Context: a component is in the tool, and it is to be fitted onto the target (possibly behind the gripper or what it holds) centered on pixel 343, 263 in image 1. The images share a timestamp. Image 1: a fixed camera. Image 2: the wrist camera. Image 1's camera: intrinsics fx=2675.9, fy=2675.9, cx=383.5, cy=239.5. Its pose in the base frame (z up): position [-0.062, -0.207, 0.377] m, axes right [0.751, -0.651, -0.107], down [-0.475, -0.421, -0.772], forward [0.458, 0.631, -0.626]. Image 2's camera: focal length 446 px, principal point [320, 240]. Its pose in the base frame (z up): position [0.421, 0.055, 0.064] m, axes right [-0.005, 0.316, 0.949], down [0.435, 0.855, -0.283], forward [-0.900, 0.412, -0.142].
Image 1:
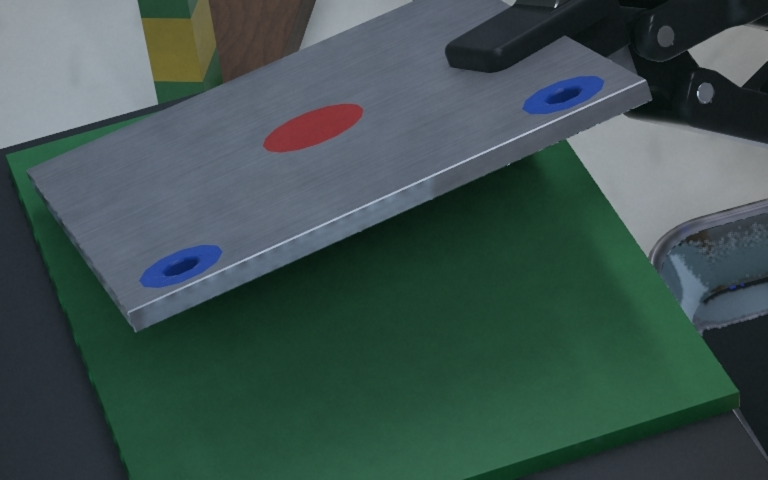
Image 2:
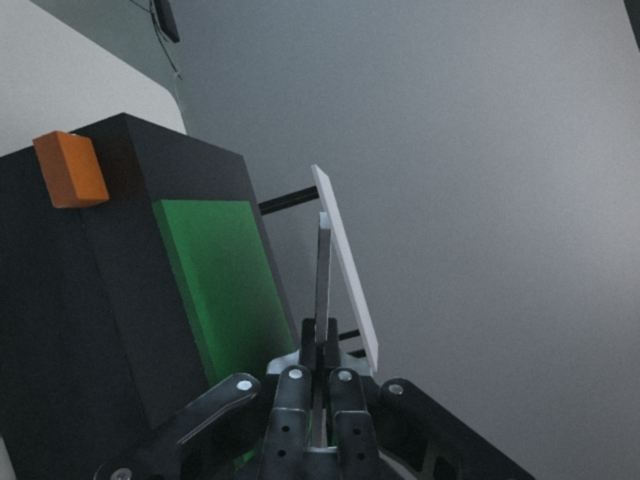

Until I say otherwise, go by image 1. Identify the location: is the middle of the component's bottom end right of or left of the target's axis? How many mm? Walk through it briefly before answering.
Leading end at [320, 147], target at [343, 263]
Gap along the axis ≈ 32.9 mm
Pushed straight on, it lands at [337, 257]
Its miss has a component of 5.6 px left
Scale that way ≈ 4.24 px/mm
Offset = 5.6 / 4.24 = 1.3 mm
=> left, 1.3 mm

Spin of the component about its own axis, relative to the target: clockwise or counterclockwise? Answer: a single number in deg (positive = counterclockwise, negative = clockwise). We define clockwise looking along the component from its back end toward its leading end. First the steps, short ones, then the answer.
Across its leading end, its midline runs from [79, 254] to [553, 43]
Matched to the target, that would run from [77, 249] to [558, 46]
So it's rolled about 3° counterclockwise
=> 3

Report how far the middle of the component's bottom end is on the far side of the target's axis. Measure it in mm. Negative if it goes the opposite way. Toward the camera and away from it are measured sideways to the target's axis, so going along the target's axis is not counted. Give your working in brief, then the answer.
Image 1: leading end at [320, 147], target at [343, 263]
Image 2: leading end at [314, 324], target at [258, 335]
Let g be the gap along the axis, d the offset away from image 1's camera, and s the offset to the right in image 1
s ≈ -1.3 mm
In image 1 it looks 27.1 mm out along the axis: 0.78 g + 0.63 d = 27.1
In image 2 it looks 2.5 mm across the axis (down is positive): 1.0 d - 0.01 s = 2.5
Solving: g = 32.7 mm, d = 2.5 mm
=> 2.5

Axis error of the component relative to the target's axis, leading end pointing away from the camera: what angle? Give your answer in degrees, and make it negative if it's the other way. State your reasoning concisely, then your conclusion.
If it were straight, the component would be seen about 53° from end-on
It's seen about 71° from end-on
Its back end leans 71 - 53 = 18° farther from the camera, so its leading end points closer to the camera
=> -18

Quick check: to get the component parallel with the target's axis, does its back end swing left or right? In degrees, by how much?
right, 11°

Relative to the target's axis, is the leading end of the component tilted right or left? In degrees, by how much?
right, 11°
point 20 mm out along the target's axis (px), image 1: [333, 197]
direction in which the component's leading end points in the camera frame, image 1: [0.33, 0.87, 0.36]
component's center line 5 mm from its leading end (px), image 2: [323, 325]
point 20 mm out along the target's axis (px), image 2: [291, 326]
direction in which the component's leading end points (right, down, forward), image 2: [-1.00, -0.04, -0.01]
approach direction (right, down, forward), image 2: [-0.95, 0.28, 0.14]
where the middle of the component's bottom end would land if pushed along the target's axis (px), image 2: [260, 339]
